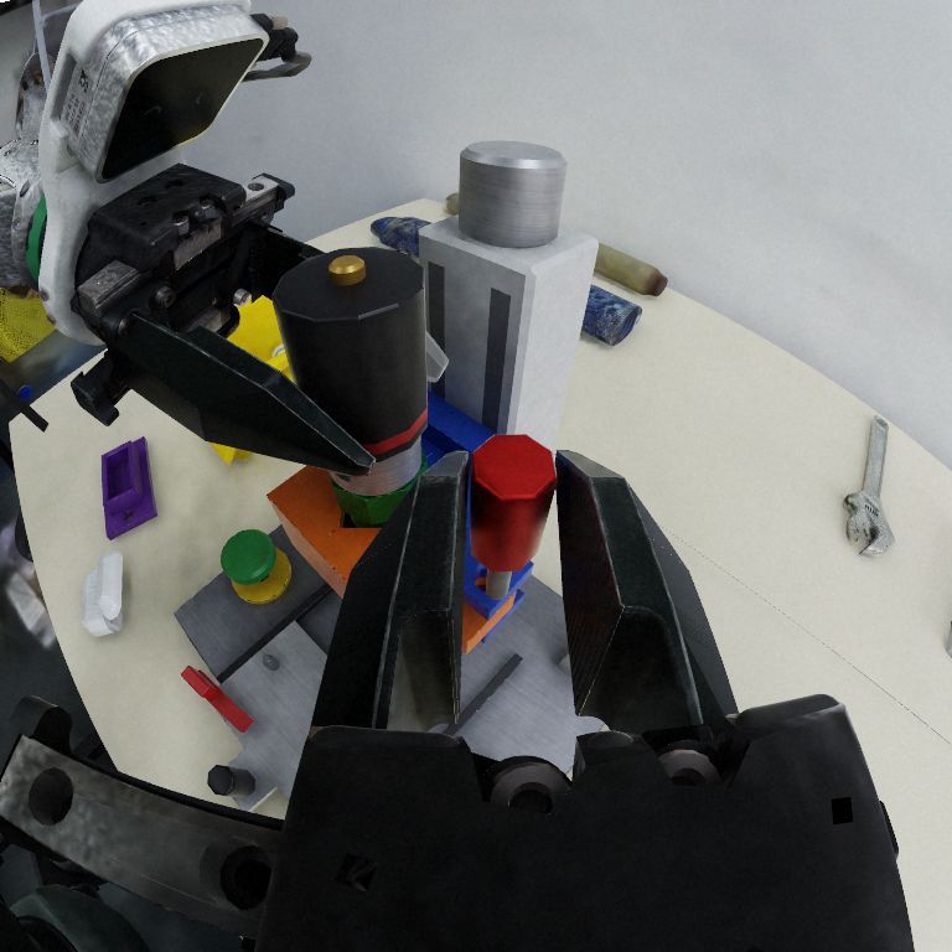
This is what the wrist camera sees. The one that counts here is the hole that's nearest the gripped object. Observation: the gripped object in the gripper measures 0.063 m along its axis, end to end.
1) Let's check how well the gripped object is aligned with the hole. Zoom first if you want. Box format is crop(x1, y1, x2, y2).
crop(400, 530, 540, 670)
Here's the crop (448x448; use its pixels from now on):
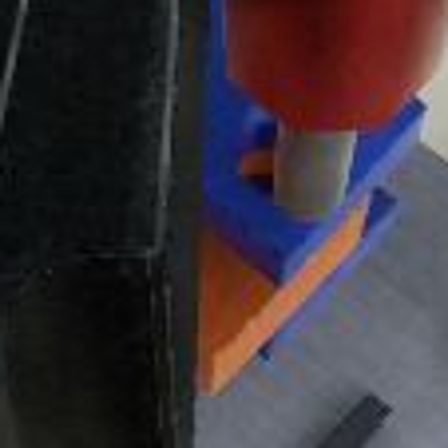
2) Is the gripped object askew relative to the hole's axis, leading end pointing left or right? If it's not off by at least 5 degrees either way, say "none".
none
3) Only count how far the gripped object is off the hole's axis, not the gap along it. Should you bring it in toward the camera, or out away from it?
Out away from it
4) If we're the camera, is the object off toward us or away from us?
toward us
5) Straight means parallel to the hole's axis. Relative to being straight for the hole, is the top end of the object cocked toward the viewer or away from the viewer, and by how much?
Toward the viewer, 3°
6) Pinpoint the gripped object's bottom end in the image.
(305, 210)
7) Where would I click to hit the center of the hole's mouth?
(276, 151)
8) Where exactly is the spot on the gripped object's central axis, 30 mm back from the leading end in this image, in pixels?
(326, 60)
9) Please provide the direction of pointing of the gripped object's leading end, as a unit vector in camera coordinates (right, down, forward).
[-0.01, 0.59, 0.81]
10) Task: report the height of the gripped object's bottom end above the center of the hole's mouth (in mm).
5 mm
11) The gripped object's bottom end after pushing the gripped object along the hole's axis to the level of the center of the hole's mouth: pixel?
(301, 229)
